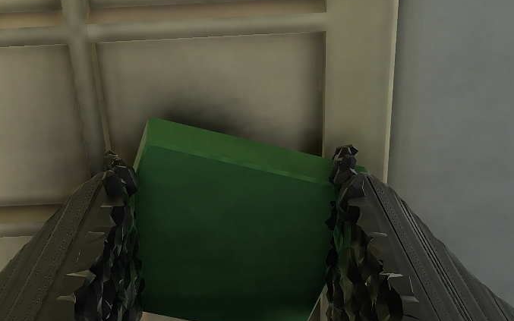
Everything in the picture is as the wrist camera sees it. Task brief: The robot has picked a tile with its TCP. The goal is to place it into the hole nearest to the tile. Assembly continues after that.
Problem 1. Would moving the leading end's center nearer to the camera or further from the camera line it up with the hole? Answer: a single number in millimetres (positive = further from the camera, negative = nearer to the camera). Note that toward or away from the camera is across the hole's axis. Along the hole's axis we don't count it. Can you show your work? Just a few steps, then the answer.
Leading end at (228, 223), hole at (214, 130)
Gap along the axis ≈ 10.2 mm
Pushed straight in, it lands at (228, 169)
Its miss has a component of 38.4 px further from the camera
Scale that way ≈ 6.26 px/mm
Offset = 38.4 / 6.26 = 6.1 mm
=> -6.1

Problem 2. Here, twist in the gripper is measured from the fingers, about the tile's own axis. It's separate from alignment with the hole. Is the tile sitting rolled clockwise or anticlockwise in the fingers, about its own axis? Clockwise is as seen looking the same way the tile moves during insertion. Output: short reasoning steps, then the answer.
Across its leading end, its midline runs from (122, 200) to (330, 245)
Square in the fingers, that would run from (119, 223) to (336, 223)
So it's rolled about 16° clockwise
=> Clockwise

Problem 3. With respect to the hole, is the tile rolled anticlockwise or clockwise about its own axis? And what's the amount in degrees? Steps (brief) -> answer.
Across its leading end, its midline runs from (122, 200) to (330, 245)
Matched to the hole, that would run from (120, 227) to (336, 219)
So it's rolled about 20° clockwise
=> 20° clockwise

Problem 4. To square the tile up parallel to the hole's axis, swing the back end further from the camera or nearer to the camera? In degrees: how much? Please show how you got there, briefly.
If it were straight, the tile would be seen about 42° from end-on
It's seen about 42° from end-on
Its back end leans 42 - 42 = 0°
=> 0°

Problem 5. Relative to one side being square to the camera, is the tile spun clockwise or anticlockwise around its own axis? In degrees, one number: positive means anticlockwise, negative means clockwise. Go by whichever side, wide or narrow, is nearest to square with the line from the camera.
-17

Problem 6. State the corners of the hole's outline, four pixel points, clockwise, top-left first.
(86, 40), (327, 30), (325, 210), (116, 218)

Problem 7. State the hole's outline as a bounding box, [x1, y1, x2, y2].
[86, 30, 327, 218]

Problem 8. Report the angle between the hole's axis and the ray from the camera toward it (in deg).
37

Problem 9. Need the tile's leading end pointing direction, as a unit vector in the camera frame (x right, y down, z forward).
[-0.02, -0.63, 0.78]
